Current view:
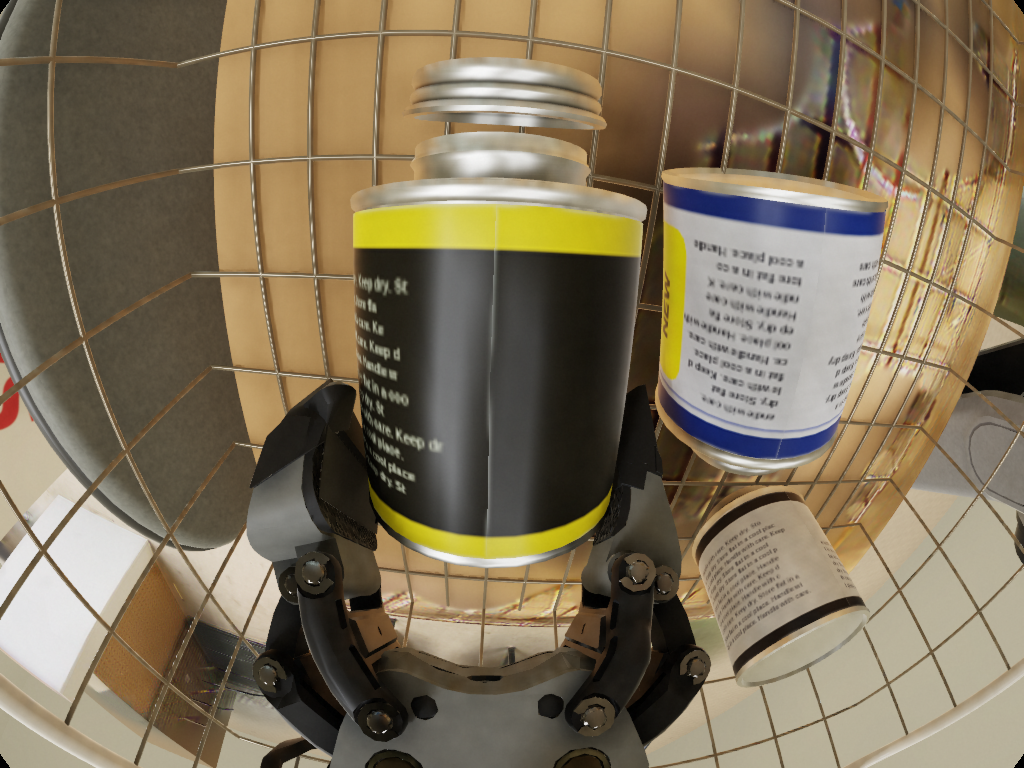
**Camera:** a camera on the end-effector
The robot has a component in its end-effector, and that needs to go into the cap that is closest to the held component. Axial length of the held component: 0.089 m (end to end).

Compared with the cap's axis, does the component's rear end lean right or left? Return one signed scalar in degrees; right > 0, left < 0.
1
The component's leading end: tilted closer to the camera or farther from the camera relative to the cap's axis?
farther
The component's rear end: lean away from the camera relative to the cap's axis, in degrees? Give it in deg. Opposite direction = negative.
-12
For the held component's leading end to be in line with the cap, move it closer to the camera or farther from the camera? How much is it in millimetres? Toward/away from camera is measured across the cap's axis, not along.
Can't tell exactly from this view: somewhere between 2.0 mm closer and 14.0 mm farther. A closer look or another angle would help.
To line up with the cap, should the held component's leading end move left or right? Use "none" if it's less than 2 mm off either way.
none
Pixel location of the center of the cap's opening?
(504, 120)
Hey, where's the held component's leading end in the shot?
(501, 151)
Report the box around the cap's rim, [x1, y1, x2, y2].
[413, 112, 595, 129]
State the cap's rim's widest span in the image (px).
181
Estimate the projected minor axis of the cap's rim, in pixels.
12
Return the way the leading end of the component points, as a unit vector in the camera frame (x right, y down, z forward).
[0.04, -0.95, -0.32]
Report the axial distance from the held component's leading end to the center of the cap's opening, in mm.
8.1
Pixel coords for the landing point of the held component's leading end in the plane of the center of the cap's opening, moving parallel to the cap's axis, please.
(503, 118)
